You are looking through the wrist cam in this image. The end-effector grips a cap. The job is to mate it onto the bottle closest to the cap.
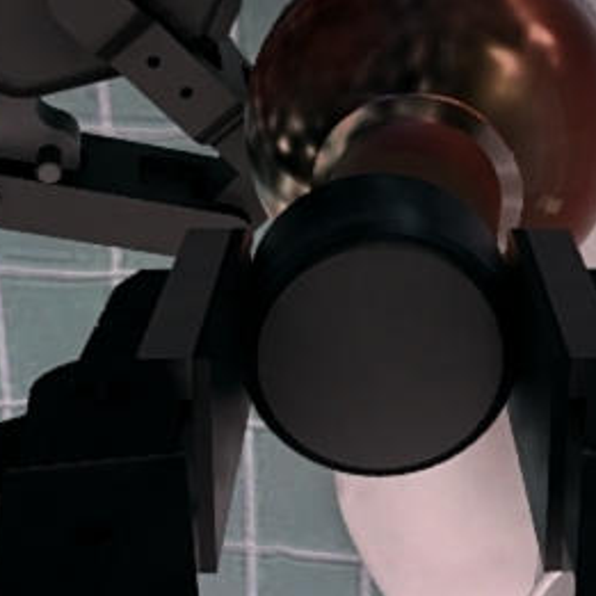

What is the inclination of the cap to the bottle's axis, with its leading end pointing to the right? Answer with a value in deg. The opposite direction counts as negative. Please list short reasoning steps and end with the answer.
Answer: Leading end at (377, 294)
10 mm back along its center line: (379, 333)
If it were straight, that would be at (366, 334)
The difference has a component of 11.7 px to the right
At about 9.04 px/mm, that's 11.7 / 9.04 = 1.3 mm
Its rear end leans asin(1.3 / 10) = 7° that way, so its leading end points to the left
Answer: -7

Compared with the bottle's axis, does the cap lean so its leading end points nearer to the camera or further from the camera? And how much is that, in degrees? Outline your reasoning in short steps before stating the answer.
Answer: If it were straight, the cap would be seen about 28° from end-on
It's seen about 25° from end-on
Its rear end leans 28 - 25 = 3° nearer to the camera, so its leading end points further from the camera
Answer: further, 3°

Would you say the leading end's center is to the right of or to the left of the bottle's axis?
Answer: left

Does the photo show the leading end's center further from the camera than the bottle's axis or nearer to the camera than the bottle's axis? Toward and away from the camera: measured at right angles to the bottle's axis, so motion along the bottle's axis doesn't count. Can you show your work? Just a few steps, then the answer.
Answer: Leading end at (377, 294), bottle at (405, 237)
Gap along the axis ≈ 25.0 mm
Pushed straight on, it lands at (400, 210)
Its miss has a component of 25.3 px nearer to the camera
Scale that way ≈ 6.74 px/mm
Offset = 25.3 / 6.74 = 3.8 mm
Answer: nearer

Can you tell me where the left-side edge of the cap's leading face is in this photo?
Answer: (249, 267)

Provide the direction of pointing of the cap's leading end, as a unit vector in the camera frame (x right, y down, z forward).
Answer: [-0.02, -0.31, 0.95]
